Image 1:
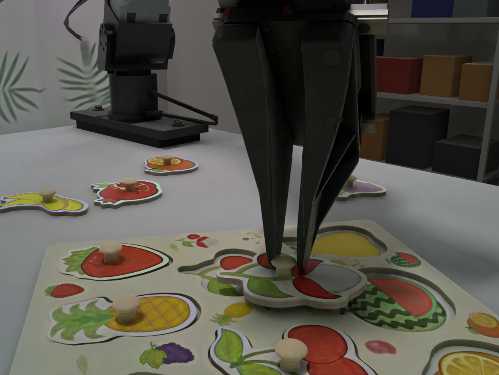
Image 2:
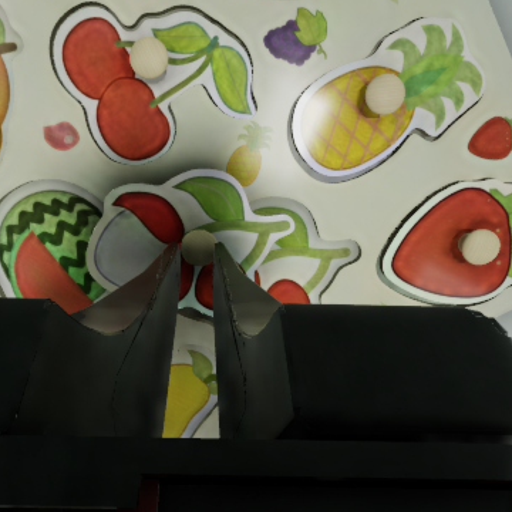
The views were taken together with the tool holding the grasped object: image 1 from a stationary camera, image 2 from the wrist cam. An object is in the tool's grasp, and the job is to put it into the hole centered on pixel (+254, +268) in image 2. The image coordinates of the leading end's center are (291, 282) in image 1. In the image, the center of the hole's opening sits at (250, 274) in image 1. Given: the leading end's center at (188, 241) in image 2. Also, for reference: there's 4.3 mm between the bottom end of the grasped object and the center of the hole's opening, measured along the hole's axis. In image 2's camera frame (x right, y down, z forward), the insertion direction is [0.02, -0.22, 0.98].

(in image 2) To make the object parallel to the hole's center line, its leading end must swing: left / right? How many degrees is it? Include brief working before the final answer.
Leading end at (188, 241)
10 mm back along its center line: (186, 246)
If it were straight, that would be at (186, 246)
The difference has a component of 0.3 px right
At about 2.82 px/mm, that's 0.3 / 2.82 = 0.1 mm
Its back end leans asin(0.1 / 10) = 1° that way, so its leading end points left
Answer: 1 degree right
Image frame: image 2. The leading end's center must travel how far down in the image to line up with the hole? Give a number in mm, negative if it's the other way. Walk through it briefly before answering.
Leading end at (188, 241), hole at (254, 268)
Gap along the axis ≈ 4.3 mm
Pushed straight in, it lands at (189, 239)
Its miss has a component of 28.8 px up in the image
Scale that way ≈ 2.51 px/mm
Offset = 28.8 / 2.51 = 11.5 mm
Answer: 11.5
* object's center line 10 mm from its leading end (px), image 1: (292, 265)
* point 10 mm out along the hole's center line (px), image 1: (250, 257)
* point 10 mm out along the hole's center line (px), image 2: (256, 274)
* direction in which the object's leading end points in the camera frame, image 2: [0.00, -0.21, 0.98]
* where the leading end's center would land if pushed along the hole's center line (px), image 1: (291, 290)
